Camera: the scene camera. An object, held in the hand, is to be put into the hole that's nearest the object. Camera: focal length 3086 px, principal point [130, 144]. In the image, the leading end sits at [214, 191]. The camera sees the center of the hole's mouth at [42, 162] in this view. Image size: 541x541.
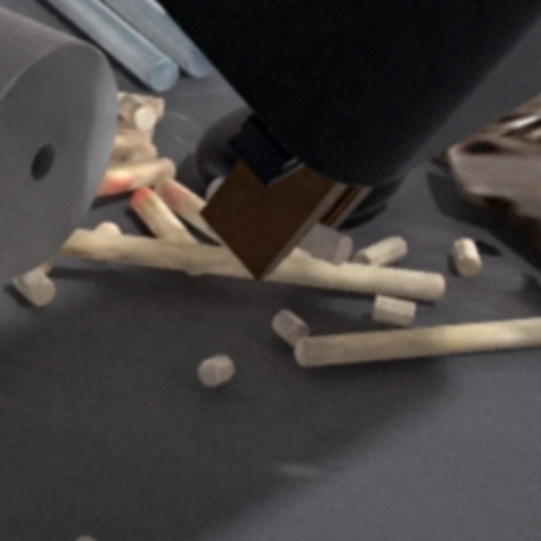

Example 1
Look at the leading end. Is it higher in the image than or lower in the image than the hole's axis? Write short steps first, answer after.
Leading end at [214, 191], hole at [42, 162]
Gap along the axis ≈ 29.1 mm
Pushed straight in, it lands at [60, 124]
Its miss has a component of 42.2 px up in the image
Scale that way ≈ 6.54 px/mm
Offset = 42.2 / 6.54 = 6.5 mm
=> higher
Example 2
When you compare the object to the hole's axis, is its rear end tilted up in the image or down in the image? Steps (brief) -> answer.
Leading end at [214, 191]
20 mm back along its center line: [324, 242]
If it were straight, that would be at [326, 239]
The difference has a component of 4.1 px down in the image
At about 6.89 px/mm, that's 4.1 / 6.89 = 0.6 mm
Its rear end leans asin(0.6 / 20) = 2° that way, so its leading end points up in the image
=> down
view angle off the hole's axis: 59 deg
